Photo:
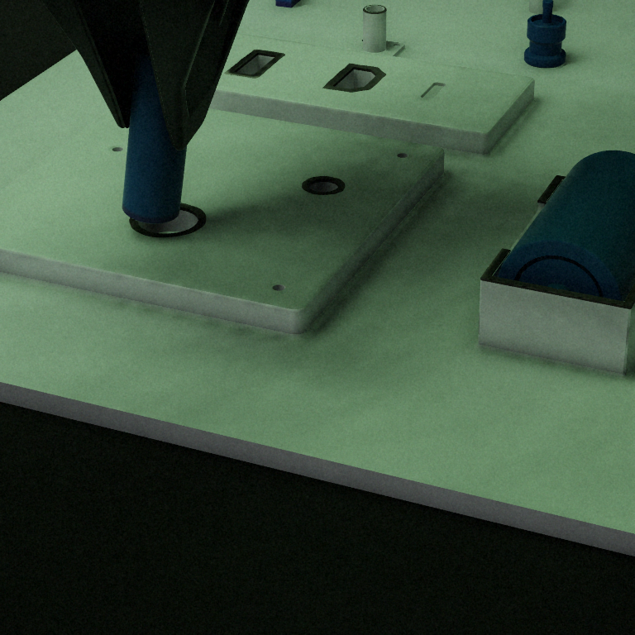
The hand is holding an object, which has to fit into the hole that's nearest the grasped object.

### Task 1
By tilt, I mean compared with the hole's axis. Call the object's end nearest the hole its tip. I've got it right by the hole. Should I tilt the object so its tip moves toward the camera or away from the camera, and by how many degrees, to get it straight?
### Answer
Tip toward the camera, 4°
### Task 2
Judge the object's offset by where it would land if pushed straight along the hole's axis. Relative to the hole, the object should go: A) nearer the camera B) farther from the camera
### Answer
B
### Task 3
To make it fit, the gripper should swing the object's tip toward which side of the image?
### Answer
Right
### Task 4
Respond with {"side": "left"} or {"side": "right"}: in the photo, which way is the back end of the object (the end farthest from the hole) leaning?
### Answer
{"side": "right"}
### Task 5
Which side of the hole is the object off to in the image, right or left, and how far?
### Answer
Left, 5 mm
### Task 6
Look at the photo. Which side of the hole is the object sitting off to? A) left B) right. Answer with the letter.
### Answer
A
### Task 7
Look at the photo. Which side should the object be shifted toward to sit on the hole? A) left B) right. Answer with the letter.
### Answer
B
